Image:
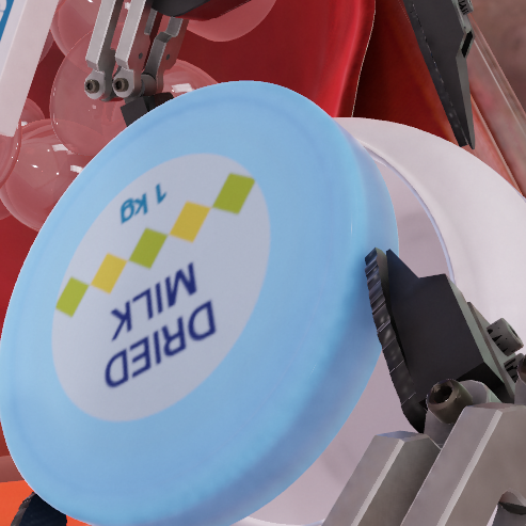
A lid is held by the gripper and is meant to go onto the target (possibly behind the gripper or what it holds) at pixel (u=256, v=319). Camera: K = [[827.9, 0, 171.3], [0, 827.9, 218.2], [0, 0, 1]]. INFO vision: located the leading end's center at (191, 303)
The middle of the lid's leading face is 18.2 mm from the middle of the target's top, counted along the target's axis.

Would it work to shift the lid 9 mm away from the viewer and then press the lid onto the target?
No. That move goes the wrong way. Swing the lid's back end 13° toward the bottom of the picture and 11° toward the viewer, pivoting on its leading end. Move the lid 9 mm toward the viewer. Then slide it straight on.
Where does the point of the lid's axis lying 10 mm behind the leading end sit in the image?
(166, 288)
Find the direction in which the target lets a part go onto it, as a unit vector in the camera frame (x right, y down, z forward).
[0.59, 0.22, 0.78]
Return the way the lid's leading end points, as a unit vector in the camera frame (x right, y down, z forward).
[0.65, 0.45, 0.61]
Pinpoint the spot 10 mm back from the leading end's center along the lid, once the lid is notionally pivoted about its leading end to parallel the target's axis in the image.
(169, 298)
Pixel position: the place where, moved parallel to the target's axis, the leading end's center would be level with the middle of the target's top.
(229, 313)
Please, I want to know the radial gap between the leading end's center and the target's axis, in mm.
9
